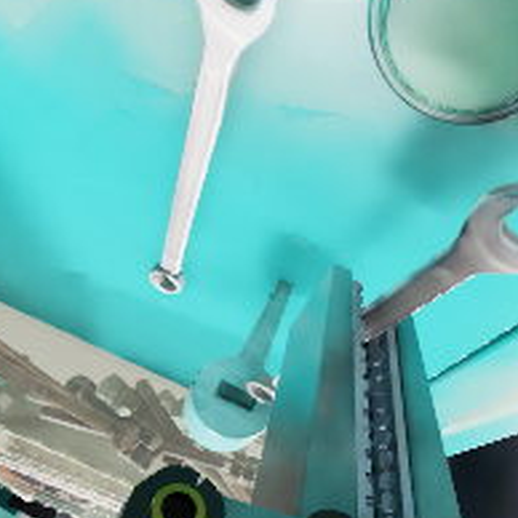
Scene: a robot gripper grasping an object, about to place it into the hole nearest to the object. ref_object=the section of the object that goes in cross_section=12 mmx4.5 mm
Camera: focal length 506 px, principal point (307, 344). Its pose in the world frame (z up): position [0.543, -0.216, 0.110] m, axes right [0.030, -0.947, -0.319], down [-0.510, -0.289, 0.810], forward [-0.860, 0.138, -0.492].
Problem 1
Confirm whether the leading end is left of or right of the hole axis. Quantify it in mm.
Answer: 6.9 mm right
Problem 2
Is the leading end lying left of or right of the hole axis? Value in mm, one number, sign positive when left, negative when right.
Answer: -6.9
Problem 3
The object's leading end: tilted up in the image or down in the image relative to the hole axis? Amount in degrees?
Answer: 3° up
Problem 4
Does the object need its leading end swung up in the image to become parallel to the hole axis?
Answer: No
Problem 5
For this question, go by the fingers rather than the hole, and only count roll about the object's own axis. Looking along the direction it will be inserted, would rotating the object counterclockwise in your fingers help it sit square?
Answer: Yes
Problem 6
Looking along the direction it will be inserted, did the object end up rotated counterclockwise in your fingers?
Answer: No
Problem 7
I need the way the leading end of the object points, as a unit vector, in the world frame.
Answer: [-0.91, 0.42, -0.03]
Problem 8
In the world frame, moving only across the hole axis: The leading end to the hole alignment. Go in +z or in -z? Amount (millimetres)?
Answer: 3.6 mm +z
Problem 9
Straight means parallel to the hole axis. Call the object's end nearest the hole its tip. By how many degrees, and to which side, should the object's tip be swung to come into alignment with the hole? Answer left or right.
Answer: 4 degrees, right
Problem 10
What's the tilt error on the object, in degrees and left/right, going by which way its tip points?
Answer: 4° left
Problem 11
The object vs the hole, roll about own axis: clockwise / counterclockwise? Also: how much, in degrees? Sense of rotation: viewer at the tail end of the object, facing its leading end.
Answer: 11° clockwise
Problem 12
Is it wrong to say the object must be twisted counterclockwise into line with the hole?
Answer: No
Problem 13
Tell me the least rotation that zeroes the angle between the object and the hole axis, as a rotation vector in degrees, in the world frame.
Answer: [1, 2, 5]
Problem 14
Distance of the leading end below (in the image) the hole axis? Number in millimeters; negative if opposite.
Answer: -1.4
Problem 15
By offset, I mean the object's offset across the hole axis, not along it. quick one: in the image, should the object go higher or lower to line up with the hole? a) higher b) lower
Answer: b
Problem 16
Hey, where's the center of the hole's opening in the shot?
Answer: (236, 396)
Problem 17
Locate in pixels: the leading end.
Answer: (258, 393)
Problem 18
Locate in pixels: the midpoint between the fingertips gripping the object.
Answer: (347, 322)
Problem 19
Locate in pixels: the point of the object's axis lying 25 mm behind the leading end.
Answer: (286, 372)
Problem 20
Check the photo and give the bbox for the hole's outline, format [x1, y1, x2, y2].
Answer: [213, 379, 258, 412]
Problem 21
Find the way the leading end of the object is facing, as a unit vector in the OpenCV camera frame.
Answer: [-0.41, 0.32, 0.85]
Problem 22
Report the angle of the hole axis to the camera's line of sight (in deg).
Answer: 22
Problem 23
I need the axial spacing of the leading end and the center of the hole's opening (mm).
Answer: 1.3
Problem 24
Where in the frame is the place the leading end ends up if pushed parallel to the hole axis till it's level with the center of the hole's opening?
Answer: (257, 394)
